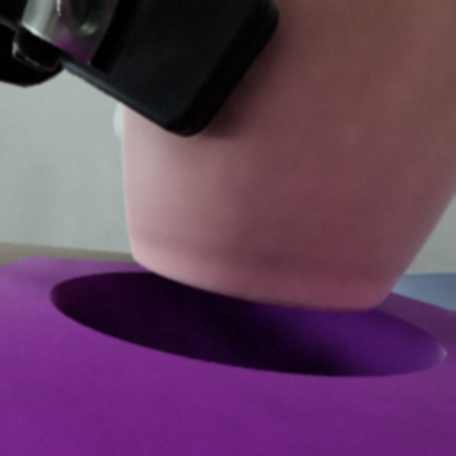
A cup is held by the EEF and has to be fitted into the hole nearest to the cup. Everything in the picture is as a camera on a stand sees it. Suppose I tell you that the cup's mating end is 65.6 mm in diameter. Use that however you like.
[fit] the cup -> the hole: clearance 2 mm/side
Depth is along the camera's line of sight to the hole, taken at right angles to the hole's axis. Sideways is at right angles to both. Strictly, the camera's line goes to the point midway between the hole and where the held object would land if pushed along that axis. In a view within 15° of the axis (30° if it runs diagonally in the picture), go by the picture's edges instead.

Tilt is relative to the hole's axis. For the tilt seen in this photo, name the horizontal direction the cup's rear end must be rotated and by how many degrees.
Left, 7°
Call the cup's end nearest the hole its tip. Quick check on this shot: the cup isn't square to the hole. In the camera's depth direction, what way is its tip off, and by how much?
Away from the camera, 3°
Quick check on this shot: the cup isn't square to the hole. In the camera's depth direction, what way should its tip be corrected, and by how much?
Toward the camera, 3°
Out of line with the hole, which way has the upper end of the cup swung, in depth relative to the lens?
Toward the lens
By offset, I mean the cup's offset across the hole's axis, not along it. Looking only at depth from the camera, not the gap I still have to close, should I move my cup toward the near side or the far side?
Toward the near side.
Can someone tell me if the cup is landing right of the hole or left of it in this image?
It's landing right of it.
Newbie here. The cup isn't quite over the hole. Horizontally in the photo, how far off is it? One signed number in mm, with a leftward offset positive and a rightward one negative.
-7.2 mm
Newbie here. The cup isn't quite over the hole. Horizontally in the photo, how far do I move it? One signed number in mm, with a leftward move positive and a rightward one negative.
+7.2 mm
